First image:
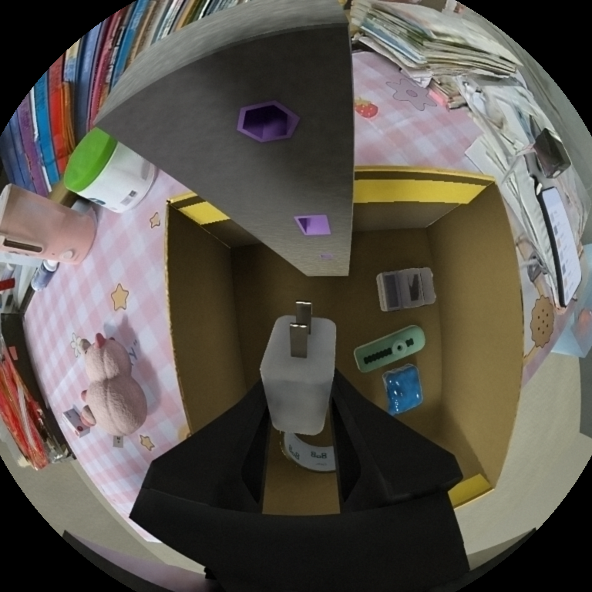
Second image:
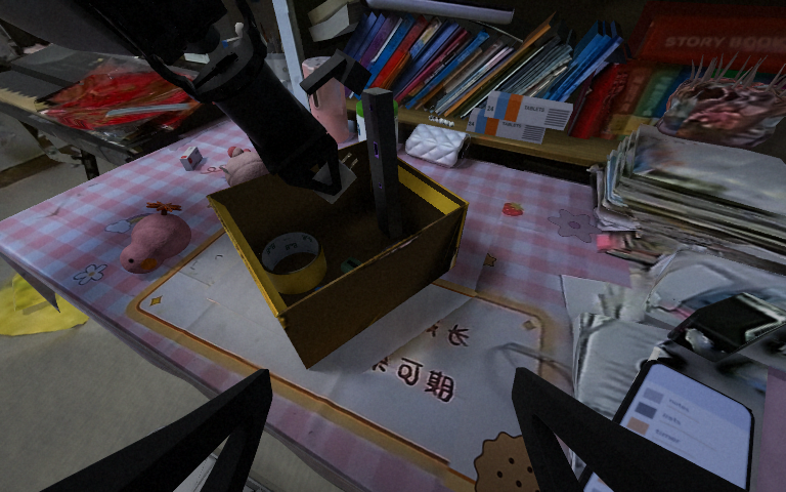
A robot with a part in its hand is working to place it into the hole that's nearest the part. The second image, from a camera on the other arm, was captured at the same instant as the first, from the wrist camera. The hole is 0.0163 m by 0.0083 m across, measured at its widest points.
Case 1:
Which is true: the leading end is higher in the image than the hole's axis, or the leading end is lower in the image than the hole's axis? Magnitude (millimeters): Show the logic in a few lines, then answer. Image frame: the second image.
Leading end at [354, 156], hole at [376, 150]
Gap along the axis ≈ 29.4 mm
Pushed straight in, it lands at [374, 150]
Its miss has a component of 0.1 px toward the bottom of the picture
Scale that way ≈ 0.82 px/mm
Offset = 0.1 / 0.82 = 0.1 mm
Answer: 0.1 mm lower
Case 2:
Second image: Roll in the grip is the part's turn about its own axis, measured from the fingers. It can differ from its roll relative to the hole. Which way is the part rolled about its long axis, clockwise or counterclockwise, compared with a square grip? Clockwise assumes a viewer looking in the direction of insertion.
Counterclockwise
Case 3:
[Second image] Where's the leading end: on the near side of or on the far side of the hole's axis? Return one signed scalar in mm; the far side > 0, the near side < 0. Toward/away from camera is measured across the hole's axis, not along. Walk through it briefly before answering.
The second image: leading end at [354, 156], hole at [376, 150]
The first image: leading end at [301, 311], hole at [314, 226]
Let g be the gap along the axis, d the offset away from the second image's camera, and s the offset downward in the second image
s ≈ 0.1 mm
In the second image it looks 28.9 mm out along the axis: 0.91 g + 0.41 d = 28.9
In the first image it looks -4.3 mm across the axis (right is positive): -0.87 d + 0.5 s = -4.3
Solving: g = 29.5 mm, d = 5.0 mm
Answer: 5.0
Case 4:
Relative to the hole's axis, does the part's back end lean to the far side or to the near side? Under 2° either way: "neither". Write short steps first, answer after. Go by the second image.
If it were straight, the part would be seen about 70° from end-on
It's seen about 92° from end-on
Its back end leans 92 - 70 = 22° to the far side, so its leading end points to the near side
Answer: Far side
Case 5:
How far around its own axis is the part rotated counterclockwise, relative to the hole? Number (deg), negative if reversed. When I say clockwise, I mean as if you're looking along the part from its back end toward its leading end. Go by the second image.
-3
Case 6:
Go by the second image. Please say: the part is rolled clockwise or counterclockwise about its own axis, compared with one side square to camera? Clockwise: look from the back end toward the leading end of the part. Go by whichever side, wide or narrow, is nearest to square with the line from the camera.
Clockwise
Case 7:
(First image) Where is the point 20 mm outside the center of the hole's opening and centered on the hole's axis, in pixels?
[314, 283]
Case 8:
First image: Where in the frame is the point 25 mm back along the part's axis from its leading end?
[301, 359]
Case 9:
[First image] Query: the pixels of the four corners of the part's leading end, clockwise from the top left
[296, 299], [312, 300], [307, 326], [289, 324]
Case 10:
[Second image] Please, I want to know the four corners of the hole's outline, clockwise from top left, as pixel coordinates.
[373, 142], [376, 144], [378, 157], [375, 155]
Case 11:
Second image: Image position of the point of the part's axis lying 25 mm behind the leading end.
[340, 171]
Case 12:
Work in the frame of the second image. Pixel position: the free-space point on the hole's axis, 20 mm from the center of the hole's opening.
[362, 154]
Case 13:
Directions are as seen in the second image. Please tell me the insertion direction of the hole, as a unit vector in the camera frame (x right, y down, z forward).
[0.86, -0.37, 0.35]
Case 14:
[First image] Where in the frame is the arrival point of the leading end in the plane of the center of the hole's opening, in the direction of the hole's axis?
[302, 228]
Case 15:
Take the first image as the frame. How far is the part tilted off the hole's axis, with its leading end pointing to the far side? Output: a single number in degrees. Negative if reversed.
-37
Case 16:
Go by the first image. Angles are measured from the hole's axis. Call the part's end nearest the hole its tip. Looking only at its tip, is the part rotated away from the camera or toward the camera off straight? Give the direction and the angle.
Toward the camera, 37°
